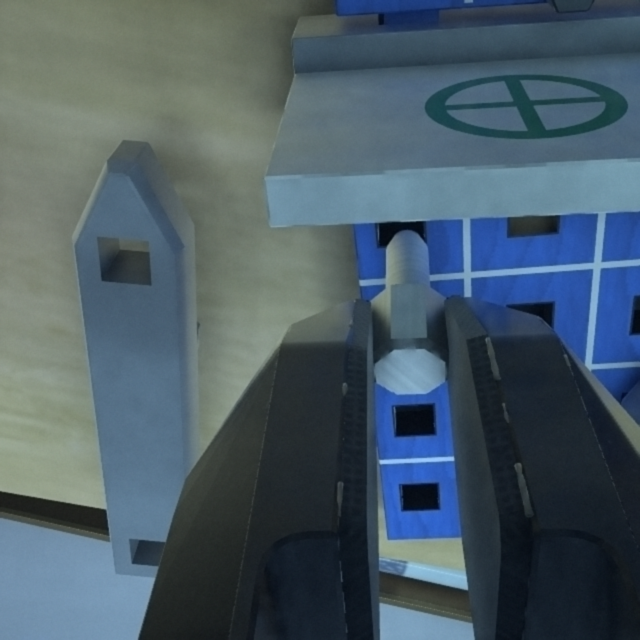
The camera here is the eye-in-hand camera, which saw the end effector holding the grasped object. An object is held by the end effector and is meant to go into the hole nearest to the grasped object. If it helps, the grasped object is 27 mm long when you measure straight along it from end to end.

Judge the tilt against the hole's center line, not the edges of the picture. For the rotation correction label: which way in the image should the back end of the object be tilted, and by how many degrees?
Right, 2°
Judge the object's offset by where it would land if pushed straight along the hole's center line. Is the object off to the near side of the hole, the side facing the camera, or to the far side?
near
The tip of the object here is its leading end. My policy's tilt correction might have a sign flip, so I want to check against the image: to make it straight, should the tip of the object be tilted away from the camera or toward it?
The tip should be tilted away from the camera.
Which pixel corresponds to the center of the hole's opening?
[400, 224]
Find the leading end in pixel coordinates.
[406, 239]
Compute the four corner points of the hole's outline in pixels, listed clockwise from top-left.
[375, 204], [422, 200], [425, 242], [378, 246]
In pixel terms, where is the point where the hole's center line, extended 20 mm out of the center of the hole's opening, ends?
[404, 285]
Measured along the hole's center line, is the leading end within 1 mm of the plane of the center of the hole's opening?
No
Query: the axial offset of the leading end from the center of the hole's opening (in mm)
10.8 mm
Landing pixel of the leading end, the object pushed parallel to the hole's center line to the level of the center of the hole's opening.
[404, 208]
